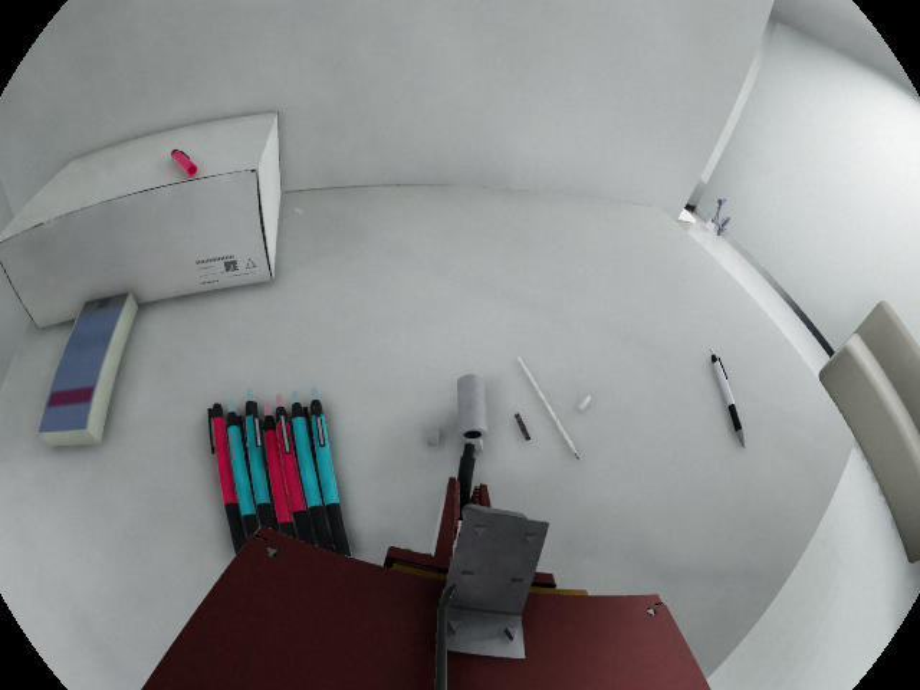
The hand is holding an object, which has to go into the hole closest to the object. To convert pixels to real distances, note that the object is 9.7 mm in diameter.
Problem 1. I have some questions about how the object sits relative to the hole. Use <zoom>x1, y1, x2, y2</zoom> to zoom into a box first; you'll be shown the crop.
<zoom>400, 350, 550, 500</zoom>
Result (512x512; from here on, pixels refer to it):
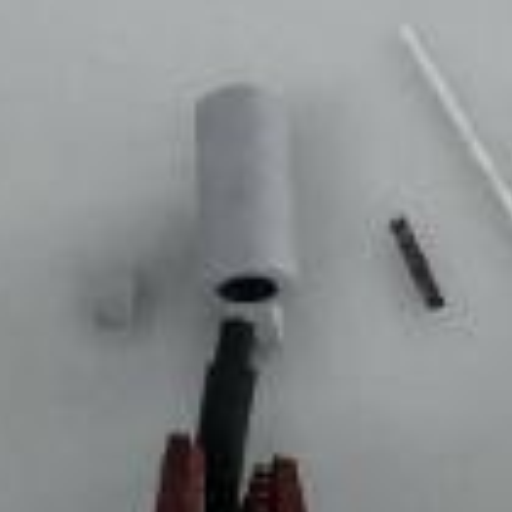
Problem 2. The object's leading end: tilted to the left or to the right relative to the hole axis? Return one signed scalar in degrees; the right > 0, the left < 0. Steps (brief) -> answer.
Leading end at (238, 325)
30 mm back along its center line: (215, 479)
If it were straight, that would be at (243, 477)
The difference has a component of 28.4 px to the left
At about 5.73 px/mm, that's 28.4 / 5.73 = 5.0 mm
Its back end leans asin(5.0 / 30) = 10° that way, so its leading end points to the right
So: 10
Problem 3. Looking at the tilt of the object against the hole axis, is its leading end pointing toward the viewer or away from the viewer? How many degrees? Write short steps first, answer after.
If it were straight, the object would be seen about 64° from end-on
It's seen about 68° from end-on
Its back end leans 68 - 64 = 4° away from the viewer, so its leading end points toward the viewer
So: 4° toward
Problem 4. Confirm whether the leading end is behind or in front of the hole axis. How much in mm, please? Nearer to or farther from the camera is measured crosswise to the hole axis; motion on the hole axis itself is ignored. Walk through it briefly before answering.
Leading end at (238, 325), hole at (247, 290)
Gap along the axis ≈ 10.3 mm
Pushed straight in, it lands at (236, 277)
Its miss has a component of 13.3 px toward the viewer
Scale that way ≈ 2.38 px/mm
Offset = 13.3 / 2.38 = 5.6 mm
So: 5.6 mm in front
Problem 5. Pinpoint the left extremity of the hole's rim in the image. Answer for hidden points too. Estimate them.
(220, 291)
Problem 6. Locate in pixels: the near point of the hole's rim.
(247, 277)
